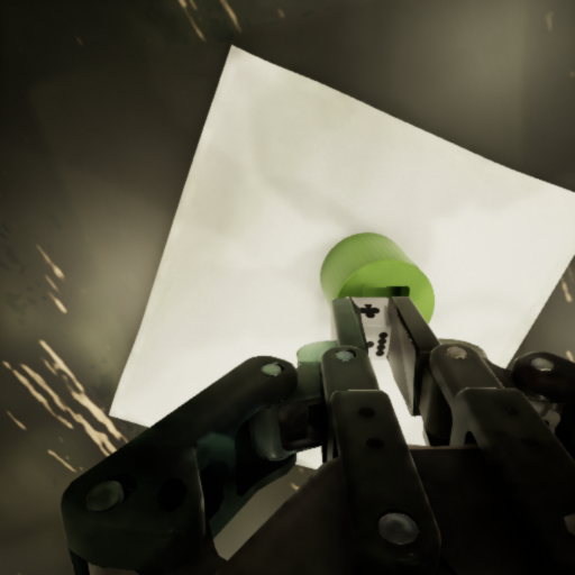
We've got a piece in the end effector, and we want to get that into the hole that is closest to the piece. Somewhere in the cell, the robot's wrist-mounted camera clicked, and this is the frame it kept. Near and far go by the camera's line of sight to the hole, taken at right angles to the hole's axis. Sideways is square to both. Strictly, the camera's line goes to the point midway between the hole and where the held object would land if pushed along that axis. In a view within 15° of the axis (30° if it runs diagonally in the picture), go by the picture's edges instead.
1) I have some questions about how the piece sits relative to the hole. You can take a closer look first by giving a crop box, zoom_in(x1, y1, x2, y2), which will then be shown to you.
zoom_in(280, 210, 470, 400)
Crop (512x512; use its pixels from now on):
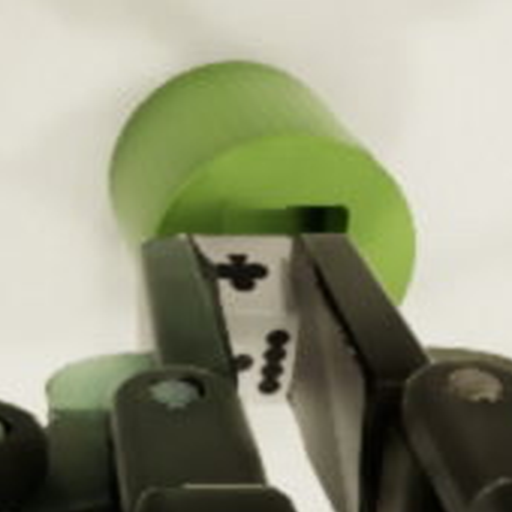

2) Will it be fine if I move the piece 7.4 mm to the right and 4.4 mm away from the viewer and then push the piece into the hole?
No. Swing the piece's rear end 11° to the right and 11° toward the viewer, pivoting on its leading end. Then make that move, and guide it straight in.

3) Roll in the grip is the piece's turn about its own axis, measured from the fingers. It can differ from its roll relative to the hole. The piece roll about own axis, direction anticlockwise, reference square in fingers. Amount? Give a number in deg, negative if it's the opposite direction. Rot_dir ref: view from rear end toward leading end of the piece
-1
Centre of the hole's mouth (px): (282, 267)
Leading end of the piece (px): (224, 278)
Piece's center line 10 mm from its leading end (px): (235, 331)
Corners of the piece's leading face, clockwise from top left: (171, 231), (291, 231), (275, 323), (161, 323)
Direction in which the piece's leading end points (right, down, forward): [-0.02, -0.62, 0.79]
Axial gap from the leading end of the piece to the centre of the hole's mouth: 2.9 mm
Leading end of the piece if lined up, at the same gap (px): (287, 276)
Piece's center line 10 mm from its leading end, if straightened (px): (242, 313)
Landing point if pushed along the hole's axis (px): (219, 269)
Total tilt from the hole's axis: 16°
